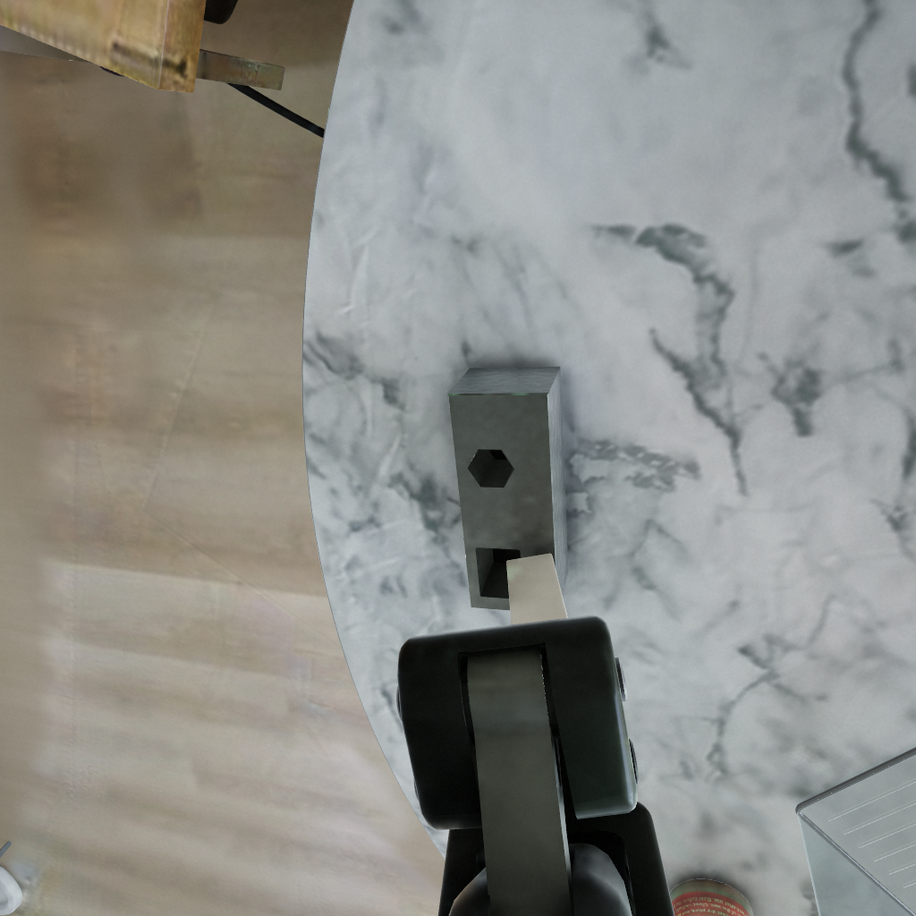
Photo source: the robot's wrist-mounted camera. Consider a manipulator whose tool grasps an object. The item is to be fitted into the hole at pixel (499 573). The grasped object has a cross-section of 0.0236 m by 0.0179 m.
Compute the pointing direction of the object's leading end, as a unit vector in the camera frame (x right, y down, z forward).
[0.04, -0.21, 0.98]
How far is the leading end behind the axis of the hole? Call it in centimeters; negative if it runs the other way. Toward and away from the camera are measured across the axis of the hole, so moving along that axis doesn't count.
-0.96
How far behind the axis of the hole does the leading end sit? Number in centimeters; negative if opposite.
-0.96
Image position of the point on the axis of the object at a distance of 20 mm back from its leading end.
(537, 605)
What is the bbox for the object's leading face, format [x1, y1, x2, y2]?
[505, 552, 561, 615]
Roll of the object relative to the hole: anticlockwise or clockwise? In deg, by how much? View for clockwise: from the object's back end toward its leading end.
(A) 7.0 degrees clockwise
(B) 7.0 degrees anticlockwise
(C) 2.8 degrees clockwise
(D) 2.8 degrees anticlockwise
B
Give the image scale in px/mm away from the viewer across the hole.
2.0
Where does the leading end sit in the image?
(533, 584)
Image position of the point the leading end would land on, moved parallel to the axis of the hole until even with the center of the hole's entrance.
(538, 567)
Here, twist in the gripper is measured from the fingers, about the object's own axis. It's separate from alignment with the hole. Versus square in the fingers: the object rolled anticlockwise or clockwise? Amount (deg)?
1.3 degrees anticlockwise
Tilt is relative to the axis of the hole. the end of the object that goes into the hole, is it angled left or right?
left
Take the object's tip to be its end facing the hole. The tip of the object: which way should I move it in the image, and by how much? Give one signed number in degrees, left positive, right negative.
-8.9°
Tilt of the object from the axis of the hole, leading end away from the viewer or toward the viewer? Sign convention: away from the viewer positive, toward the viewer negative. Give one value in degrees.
+15.3
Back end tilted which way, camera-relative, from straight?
Toward the camera.
